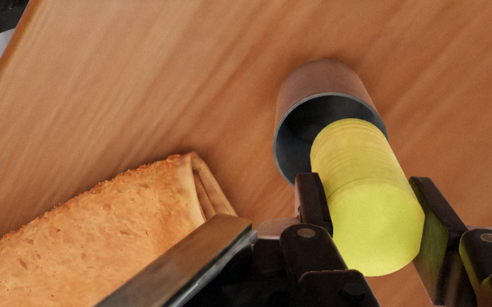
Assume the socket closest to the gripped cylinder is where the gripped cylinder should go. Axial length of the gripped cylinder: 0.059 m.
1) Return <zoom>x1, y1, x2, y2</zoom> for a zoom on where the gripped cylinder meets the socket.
<zoom>212, 10, 492, 290</zoom>
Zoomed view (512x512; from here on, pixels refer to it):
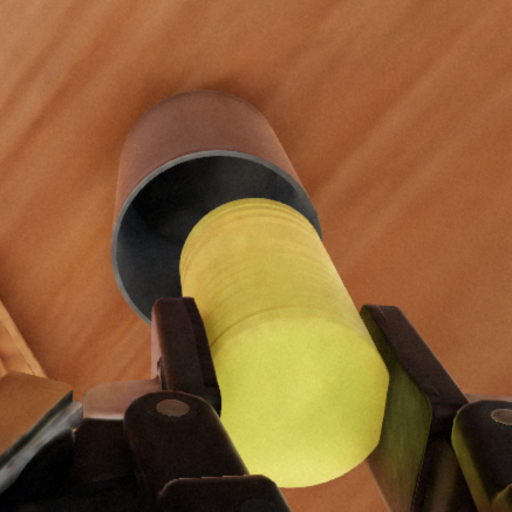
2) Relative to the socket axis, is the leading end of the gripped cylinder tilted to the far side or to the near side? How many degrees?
far side, 0.6°
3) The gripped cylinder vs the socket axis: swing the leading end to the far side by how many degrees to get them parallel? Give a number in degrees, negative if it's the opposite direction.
-0.6
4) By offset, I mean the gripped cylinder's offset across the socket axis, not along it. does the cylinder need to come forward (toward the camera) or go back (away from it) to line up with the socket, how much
forward, 4.1 mm
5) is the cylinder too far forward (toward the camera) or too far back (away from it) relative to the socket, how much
too far back, 4.1 mm
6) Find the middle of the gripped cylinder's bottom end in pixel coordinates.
(251, 265)
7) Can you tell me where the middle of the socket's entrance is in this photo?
(215, 252)
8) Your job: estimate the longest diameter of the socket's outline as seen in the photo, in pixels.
201 px
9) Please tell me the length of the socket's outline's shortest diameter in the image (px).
185 px
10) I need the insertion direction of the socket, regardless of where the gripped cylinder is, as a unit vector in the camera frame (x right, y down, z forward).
[0.08, -0.37, 0.93]
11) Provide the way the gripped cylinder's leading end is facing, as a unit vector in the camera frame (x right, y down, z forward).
[0.07, -0.36, 0.93]
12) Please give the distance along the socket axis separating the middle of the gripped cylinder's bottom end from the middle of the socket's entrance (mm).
1.6 mm
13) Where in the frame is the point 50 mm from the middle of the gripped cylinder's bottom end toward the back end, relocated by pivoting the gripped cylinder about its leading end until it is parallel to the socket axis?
(282, 380)
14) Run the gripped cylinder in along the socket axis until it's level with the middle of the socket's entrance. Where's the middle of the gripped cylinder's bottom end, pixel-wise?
(250, 262)
